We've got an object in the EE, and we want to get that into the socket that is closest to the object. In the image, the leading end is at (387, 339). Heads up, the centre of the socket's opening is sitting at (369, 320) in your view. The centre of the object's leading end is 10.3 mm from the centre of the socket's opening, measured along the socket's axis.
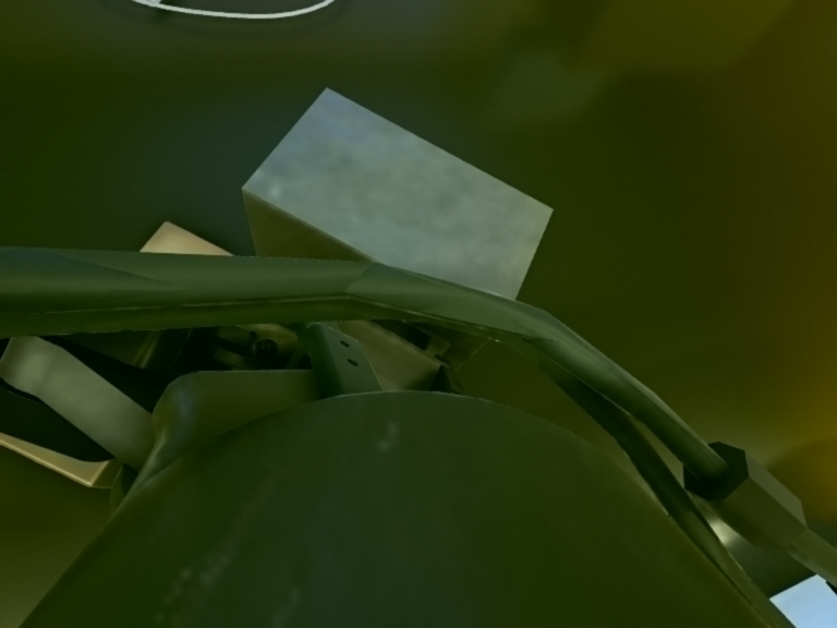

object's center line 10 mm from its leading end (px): (375, 362)
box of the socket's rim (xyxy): [313, 273, 435, 360]
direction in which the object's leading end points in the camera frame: [0.42, -0.83, 0.38]
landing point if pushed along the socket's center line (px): (399, 317)
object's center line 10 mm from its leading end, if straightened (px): (374, 362)
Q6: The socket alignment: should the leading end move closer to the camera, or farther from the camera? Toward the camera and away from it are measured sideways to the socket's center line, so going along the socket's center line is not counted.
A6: farther
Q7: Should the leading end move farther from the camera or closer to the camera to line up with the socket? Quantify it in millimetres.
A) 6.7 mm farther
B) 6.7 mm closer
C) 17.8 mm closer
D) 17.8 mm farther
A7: D
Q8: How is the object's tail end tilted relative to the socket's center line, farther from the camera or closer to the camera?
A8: farther
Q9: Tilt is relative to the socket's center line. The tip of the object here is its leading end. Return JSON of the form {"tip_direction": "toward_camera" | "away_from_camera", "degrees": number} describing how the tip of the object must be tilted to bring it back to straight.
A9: {"tip_direction": "away_from_camera", "degrees": 3}
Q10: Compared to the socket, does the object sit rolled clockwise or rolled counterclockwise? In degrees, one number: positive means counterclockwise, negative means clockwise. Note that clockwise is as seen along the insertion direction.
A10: -11
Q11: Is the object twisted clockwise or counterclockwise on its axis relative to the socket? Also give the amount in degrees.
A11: 11° clockwise
